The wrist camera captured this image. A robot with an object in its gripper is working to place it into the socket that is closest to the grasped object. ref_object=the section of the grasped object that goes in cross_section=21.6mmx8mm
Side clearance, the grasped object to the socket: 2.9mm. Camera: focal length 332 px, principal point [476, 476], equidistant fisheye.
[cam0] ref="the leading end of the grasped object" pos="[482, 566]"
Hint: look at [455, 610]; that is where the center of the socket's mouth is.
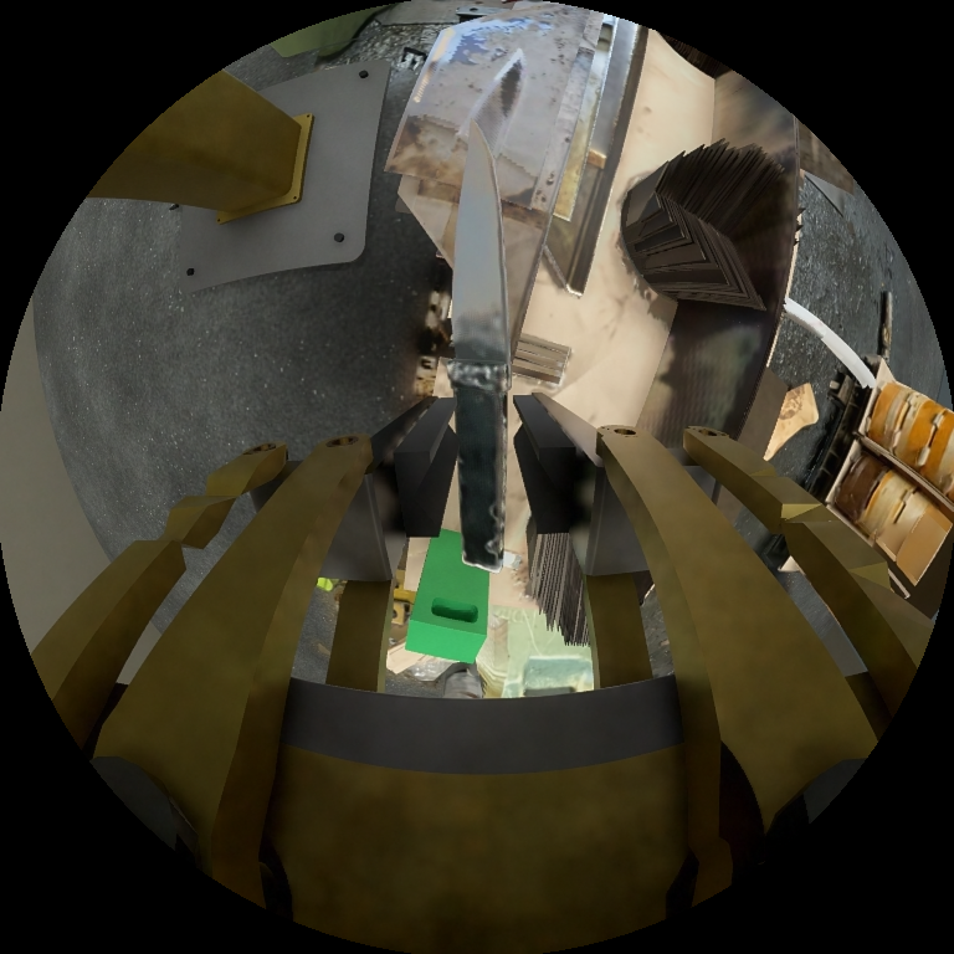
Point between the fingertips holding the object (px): [485, 421]
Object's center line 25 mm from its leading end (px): [482, 527]
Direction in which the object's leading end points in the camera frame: [0.02, 0.88, 0.47]
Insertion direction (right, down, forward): [-0.24, 0.84, 0.48]
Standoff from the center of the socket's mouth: 36.4 mm
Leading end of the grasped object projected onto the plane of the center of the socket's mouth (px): [467, 607]
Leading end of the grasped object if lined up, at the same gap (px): [469, 568]

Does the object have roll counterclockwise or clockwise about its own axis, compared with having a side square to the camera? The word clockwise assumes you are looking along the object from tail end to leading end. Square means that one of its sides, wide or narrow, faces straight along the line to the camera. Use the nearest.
Clockwise

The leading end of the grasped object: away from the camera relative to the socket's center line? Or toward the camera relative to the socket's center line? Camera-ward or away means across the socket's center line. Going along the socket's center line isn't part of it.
Away

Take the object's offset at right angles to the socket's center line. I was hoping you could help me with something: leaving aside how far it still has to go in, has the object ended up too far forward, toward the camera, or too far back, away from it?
back

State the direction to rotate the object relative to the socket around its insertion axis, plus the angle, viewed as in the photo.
counterclockwise, 24°

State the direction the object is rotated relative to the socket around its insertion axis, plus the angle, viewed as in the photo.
clockwise, 24°

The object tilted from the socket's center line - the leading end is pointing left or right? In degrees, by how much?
15 degrees right

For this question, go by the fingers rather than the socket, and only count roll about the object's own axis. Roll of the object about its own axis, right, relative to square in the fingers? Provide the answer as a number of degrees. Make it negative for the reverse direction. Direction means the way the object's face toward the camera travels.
-26
